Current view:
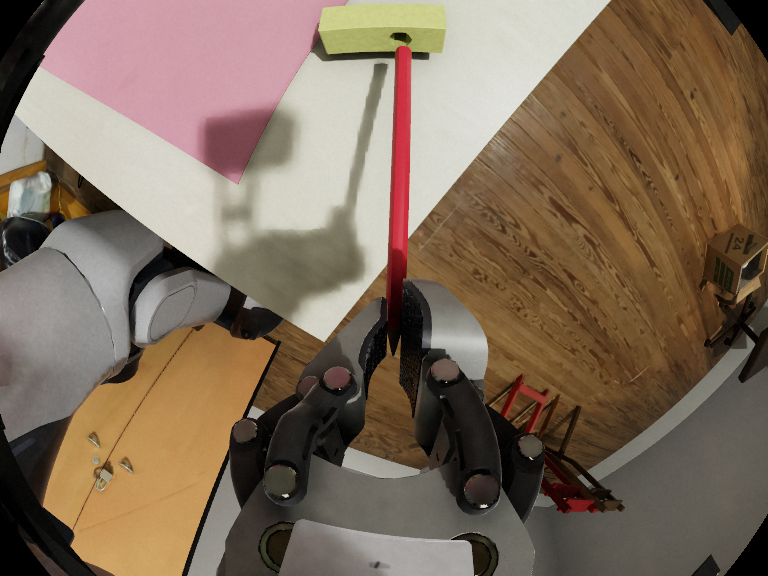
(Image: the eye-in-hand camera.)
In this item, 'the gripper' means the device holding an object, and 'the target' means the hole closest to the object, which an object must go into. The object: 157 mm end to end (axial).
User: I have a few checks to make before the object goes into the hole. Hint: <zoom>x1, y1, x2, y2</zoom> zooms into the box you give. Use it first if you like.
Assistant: <zoom>340, 0, 440, 100</zoom>
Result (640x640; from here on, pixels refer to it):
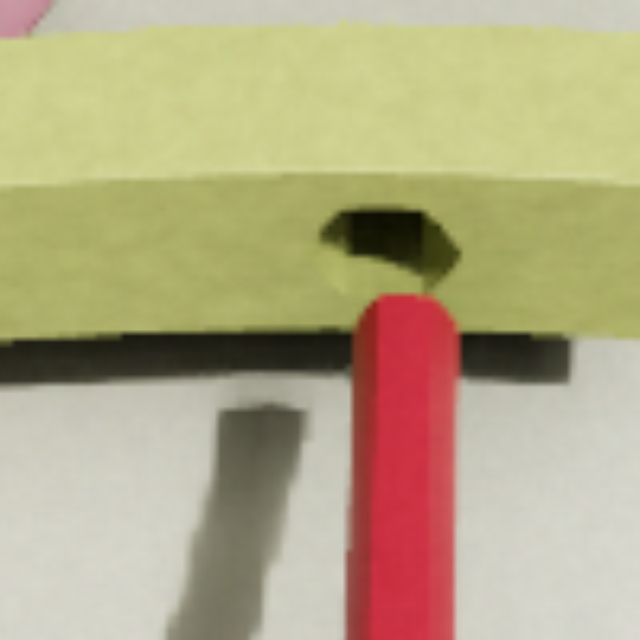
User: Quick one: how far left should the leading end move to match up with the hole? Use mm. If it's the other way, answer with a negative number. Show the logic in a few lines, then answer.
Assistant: Leading end at (406, 323), hole at (383, 253)
Gap along the axis ≈ 10.2 mm
Pushed straight in, it lands at (407, 242)
Its miss has a component of 24.1 px right
Scale that way ≈ 11.65 px/mm
Offset = 24.1 / 11.65 = 2.1 mm
Final answer: 2.1
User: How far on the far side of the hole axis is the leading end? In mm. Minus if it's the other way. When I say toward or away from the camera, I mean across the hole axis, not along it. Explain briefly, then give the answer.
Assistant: Leading end at (406, 323), hole at (383, 253)
Gap along the axis ≈ 10.2 mm
Pushed straight in, it lands at (407, 242)
Its miss has a component of 12.1 px closer to the camera
Scale that way ≈ 7.1 px/mm
Offset = 12.1 / 7.1 = 1.7 mm
Final answer: -1.7
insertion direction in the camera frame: [0.04, -1.00, -0.06]
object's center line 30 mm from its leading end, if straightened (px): (400, 597)
